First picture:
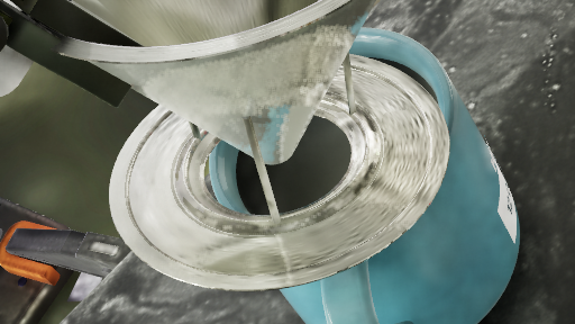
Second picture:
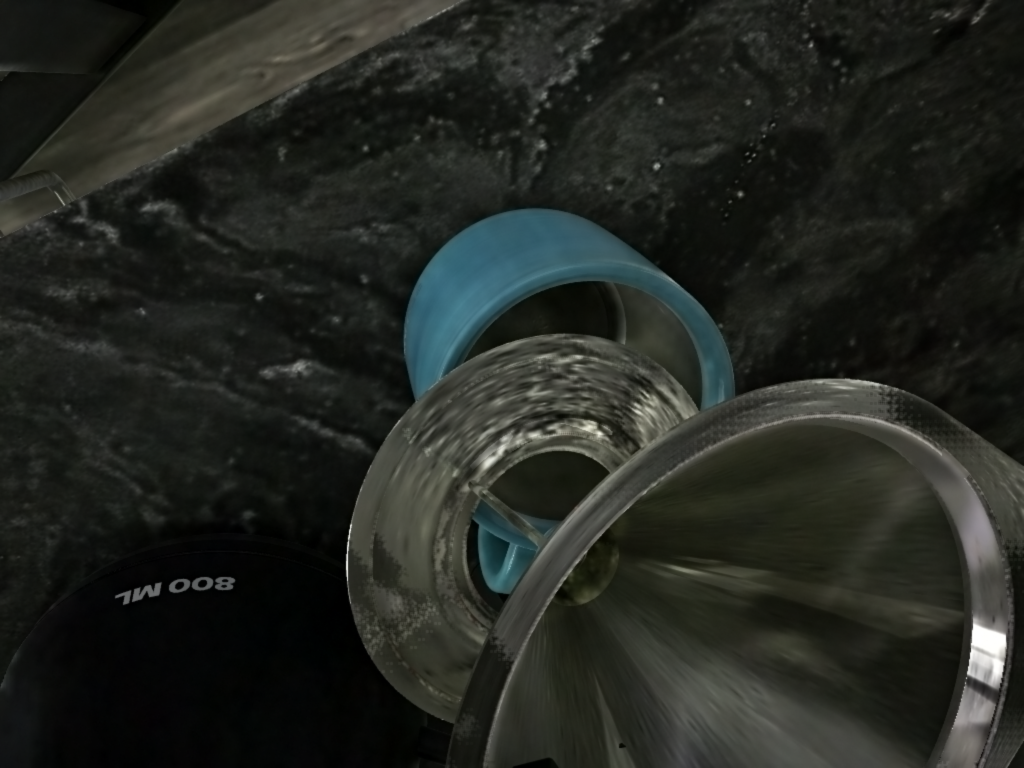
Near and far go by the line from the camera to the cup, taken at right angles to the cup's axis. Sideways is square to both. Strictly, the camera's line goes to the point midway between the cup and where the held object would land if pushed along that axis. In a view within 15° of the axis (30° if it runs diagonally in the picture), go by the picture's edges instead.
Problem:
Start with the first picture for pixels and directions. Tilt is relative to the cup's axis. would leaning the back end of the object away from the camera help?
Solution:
no
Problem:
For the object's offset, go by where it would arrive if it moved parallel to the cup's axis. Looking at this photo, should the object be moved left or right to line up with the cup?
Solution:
It should be moved right.
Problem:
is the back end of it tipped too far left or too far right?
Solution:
right
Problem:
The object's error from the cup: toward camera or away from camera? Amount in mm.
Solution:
Toward camera, 19.1 mm.
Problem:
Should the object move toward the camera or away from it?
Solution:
away
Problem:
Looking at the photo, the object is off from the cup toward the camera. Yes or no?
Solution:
Yes
